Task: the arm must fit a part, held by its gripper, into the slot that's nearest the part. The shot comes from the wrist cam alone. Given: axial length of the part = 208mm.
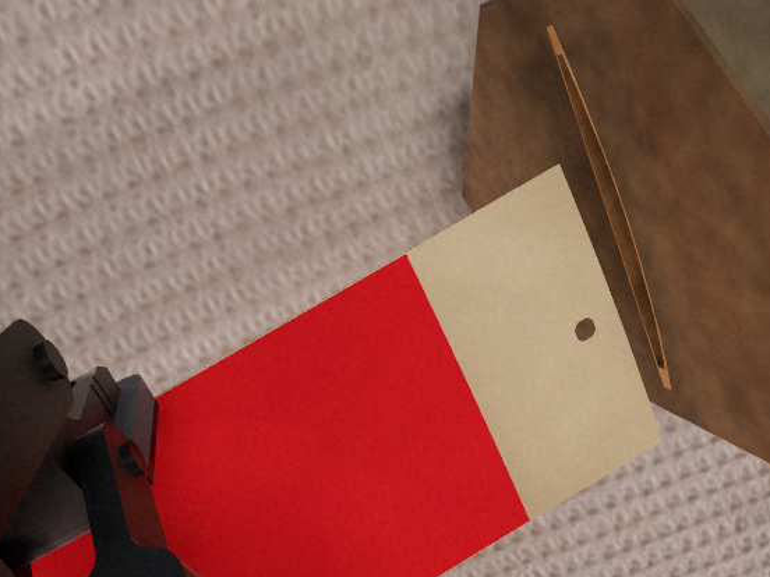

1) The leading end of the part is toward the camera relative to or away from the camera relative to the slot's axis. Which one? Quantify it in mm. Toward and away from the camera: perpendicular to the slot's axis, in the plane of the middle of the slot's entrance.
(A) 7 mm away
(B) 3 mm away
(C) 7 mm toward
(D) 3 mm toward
B
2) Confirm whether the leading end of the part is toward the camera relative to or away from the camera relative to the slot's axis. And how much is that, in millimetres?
Away, 3 mm
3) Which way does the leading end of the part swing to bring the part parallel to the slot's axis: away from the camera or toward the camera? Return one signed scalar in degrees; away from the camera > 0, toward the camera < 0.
-3
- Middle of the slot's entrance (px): (619, 224)
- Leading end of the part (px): (616, 311)
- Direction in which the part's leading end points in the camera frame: [0.86, -0.50, 0.06]
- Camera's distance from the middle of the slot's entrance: 18.0 cm
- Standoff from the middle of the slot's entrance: 9 mm
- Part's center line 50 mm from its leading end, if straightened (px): (410, 420)
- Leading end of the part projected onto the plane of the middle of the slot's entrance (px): (652, 292)
